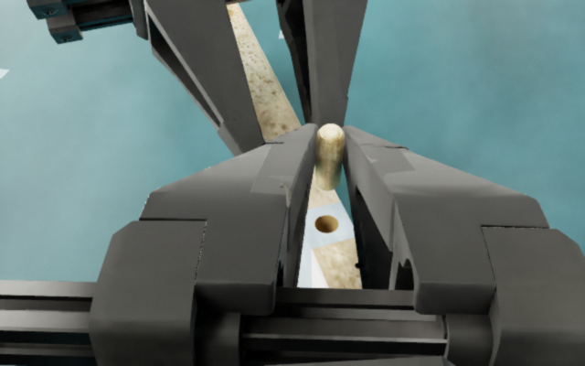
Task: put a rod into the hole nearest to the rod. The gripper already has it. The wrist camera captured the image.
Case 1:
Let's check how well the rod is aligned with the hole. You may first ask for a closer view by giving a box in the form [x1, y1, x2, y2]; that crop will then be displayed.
[220, 80, 420, 280]
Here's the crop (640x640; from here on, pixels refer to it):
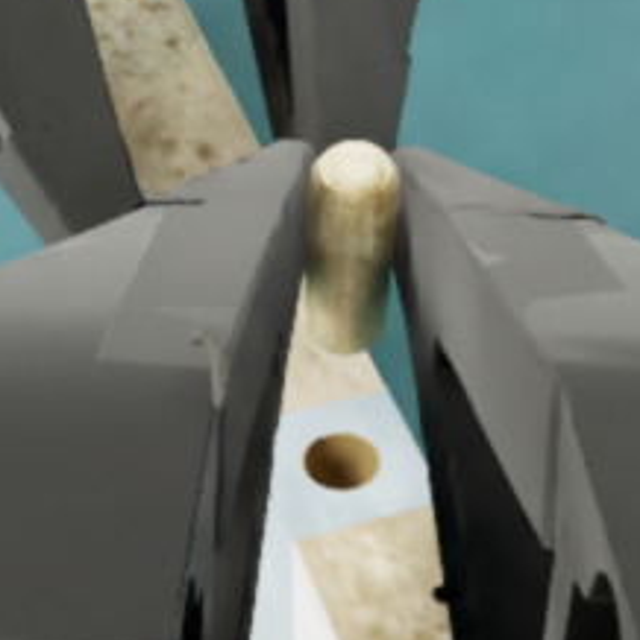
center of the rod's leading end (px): [344, 328]
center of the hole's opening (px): [341, 461]
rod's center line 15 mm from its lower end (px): [351, 236]
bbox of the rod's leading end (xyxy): [303, 296, 384, 362]
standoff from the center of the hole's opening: 17 mm
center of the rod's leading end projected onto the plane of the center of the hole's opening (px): [343, 446]
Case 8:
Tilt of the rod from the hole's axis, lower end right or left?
left
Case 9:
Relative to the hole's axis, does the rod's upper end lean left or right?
right
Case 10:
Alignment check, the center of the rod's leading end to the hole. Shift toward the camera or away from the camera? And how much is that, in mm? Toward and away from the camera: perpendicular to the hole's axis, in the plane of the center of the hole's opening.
toward, 2 mm
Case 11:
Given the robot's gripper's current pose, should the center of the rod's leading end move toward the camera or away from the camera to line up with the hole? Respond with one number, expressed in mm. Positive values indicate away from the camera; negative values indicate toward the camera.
-2
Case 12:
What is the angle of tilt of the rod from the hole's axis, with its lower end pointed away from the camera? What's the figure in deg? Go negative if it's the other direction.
12.0
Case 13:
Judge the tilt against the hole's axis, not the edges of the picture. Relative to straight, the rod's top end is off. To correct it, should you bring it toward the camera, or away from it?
away
